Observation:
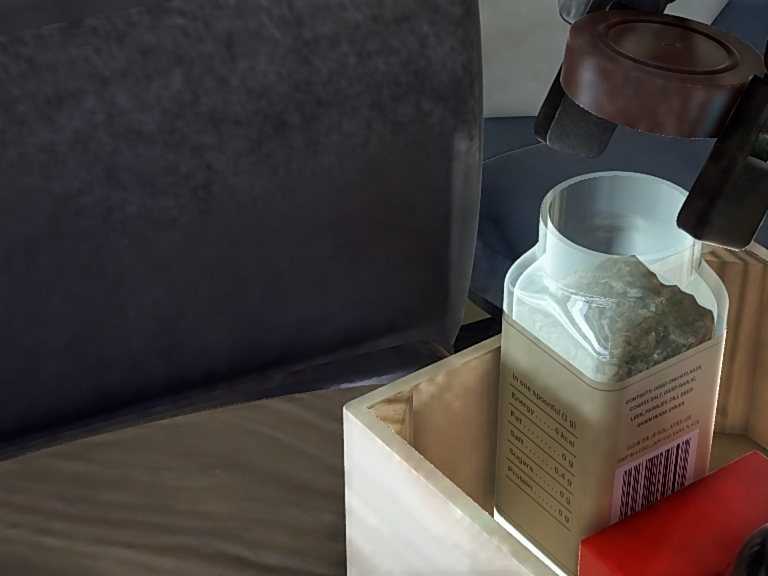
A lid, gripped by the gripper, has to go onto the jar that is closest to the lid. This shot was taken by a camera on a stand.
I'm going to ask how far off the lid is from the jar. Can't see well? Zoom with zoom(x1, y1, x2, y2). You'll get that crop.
zoom(398, 0, 768, 370)
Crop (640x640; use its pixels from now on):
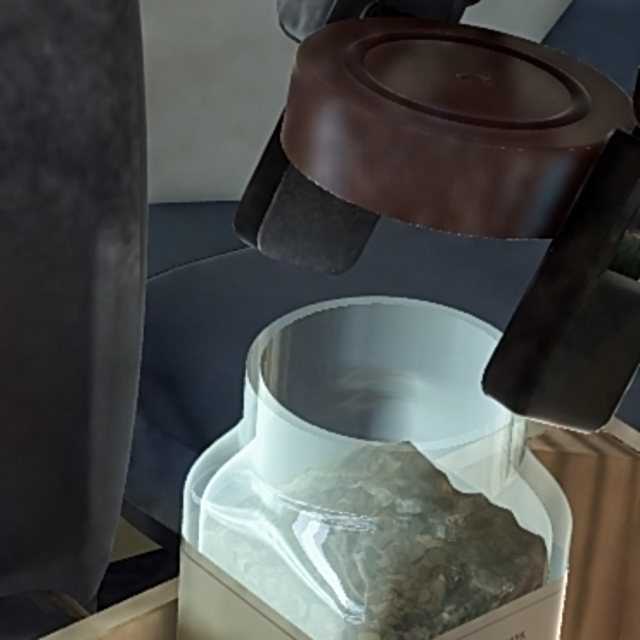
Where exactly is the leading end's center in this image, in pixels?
(447, 167)
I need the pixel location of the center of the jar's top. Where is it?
(388, 371)
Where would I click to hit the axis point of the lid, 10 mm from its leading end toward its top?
(464, 96)
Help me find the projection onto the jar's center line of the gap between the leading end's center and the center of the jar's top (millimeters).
31
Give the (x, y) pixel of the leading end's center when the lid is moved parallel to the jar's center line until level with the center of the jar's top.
(428, 366)
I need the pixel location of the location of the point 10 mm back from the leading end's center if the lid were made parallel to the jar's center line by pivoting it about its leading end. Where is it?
(454, 99)
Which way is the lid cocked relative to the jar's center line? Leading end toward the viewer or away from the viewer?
toward
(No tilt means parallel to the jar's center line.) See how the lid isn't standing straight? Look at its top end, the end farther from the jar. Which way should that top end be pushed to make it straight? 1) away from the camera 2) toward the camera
2
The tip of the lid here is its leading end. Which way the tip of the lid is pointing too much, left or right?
It points too much to the left.
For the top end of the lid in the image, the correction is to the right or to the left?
left
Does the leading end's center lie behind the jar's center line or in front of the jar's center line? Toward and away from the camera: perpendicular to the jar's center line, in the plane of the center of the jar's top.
behind
